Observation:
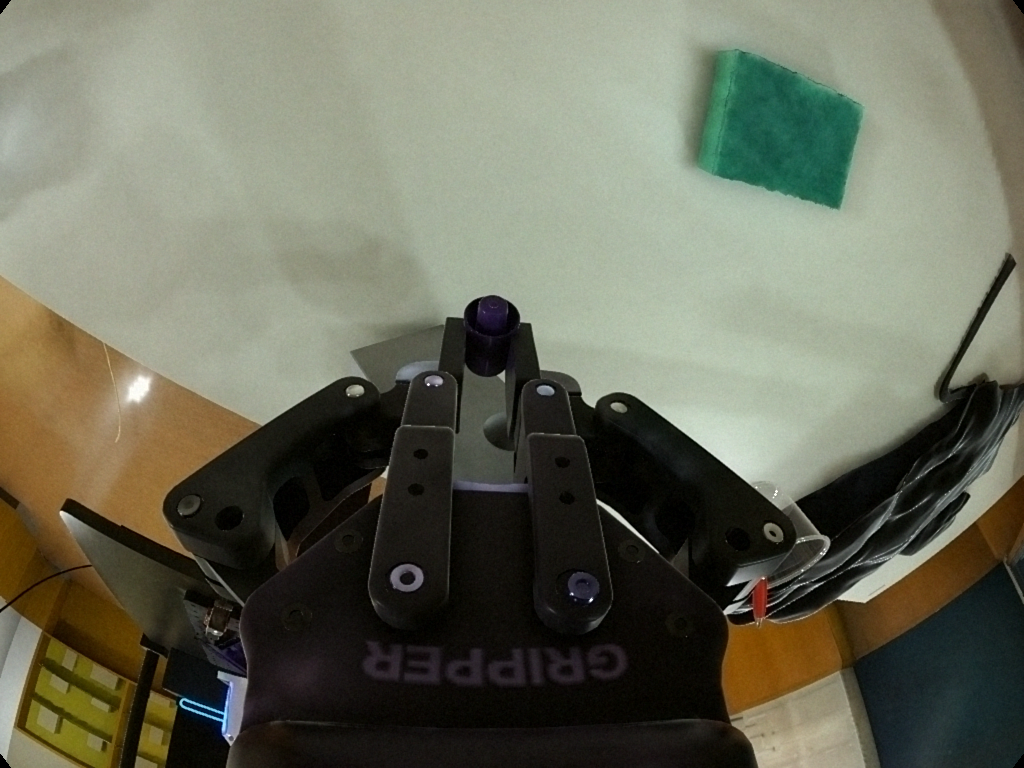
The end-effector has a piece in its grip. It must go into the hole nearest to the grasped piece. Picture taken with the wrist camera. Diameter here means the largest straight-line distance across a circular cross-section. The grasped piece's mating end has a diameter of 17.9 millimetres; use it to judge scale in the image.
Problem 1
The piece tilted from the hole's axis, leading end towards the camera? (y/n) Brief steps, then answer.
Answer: If it were straight, the piece would be seen about 54° from end-on
It's seen about 37° from end-on
Its rear end leans 54 - 37 = 17° towards the camera, so its leading end points away from the camera
Answer: no
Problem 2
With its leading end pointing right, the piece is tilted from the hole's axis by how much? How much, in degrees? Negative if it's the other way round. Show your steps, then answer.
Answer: Leading end at [486, 359]
20 mm back along its center line: [491, 323]
If it were straight, that would be at [491, 312]
The difference has a component of 1.5 px right
At about 2.98 px/mm, that's 1.5 / 2.98 = 0.5 mm
Its rear end leans asin(0.5 / 20) = 1° that way, so its leading end points left
Answer: -1
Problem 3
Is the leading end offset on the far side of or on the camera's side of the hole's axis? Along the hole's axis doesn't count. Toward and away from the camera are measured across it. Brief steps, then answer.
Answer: Leading end at [486, 359], hole at [510, 430]
Gap along the axis ≈ 31.1 mm
Pushed straight in, it lands at [479, 420]
Its miss has a component of 6.1 px away from the camera
Scale that way ≈ 1.71 px/mm
Offset = 6.1 / 1.71 = 3.6 mm
Answer: far side
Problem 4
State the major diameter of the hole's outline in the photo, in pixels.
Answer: 55 px
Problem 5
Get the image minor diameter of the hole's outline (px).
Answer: 38 px
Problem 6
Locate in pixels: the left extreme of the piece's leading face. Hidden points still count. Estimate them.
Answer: [464, 355]
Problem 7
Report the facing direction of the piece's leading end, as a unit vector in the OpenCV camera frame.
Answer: [-0.13, 0.55, 0.83]
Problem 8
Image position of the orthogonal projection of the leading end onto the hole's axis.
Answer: [521, 370]
